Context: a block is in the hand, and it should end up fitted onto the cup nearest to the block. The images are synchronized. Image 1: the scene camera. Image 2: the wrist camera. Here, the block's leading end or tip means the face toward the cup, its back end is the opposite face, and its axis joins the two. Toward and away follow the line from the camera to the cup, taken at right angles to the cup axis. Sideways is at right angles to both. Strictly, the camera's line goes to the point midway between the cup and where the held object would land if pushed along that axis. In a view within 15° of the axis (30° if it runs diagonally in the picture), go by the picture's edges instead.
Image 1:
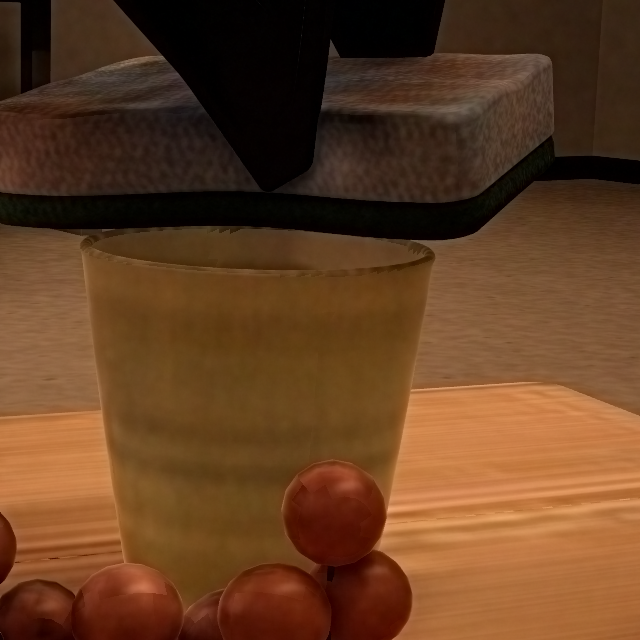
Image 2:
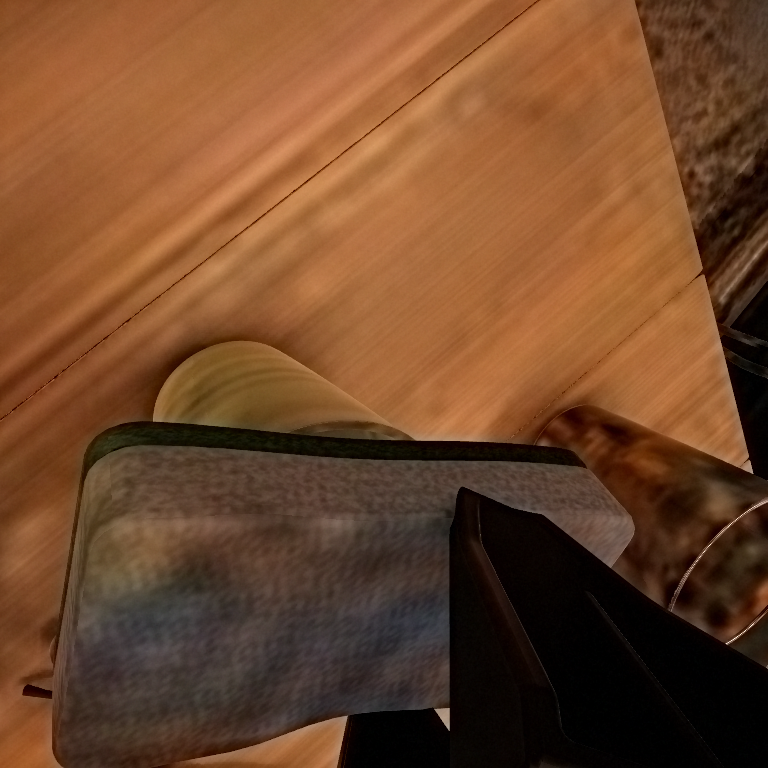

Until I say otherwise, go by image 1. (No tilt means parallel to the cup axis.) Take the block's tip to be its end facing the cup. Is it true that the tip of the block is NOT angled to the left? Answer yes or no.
yes
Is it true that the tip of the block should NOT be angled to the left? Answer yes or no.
no
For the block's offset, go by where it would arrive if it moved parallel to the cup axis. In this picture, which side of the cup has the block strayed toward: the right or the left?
It has strayed toward the right.
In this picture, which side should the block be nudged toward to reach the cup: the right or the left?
It should be nudged toward the left.
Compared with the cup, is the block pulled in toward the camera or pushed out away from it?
Pushed out
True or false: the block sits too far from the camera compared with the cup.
True
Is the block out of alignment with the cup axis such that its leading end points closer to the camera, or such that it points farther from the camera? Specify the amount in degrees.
8 deg farther
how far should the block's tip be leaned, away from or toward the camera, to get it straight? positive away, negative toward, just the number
-8°
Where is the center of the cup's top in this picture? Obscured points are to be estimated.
(258, 244)
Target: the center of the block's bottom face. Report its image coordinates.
(274, 193)
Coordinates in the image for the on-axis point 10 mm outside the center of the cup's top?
(259, 198)
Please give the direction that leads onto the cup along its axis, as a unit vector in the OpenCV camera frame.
[-0.04, 0.98, 0.18]
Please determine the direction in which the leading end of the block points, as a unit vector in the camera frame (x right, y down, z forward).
[0.08, 0.95, 0.31]
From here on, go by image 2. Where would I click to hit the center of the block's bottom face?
(338, 550)
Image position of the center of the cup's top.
(317, 558)
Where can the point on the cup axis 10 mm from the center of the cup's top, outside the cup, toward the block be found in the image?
(332, 584)
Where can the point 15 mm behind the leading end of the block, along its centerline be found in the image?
(358, 602)
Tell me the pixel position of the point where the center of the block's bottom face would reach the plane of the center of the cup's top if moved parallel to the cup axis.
(321, 524)
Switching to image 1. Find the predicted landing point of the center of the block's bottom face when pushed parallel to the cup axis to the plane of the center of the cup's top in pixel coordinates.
(273, 239)
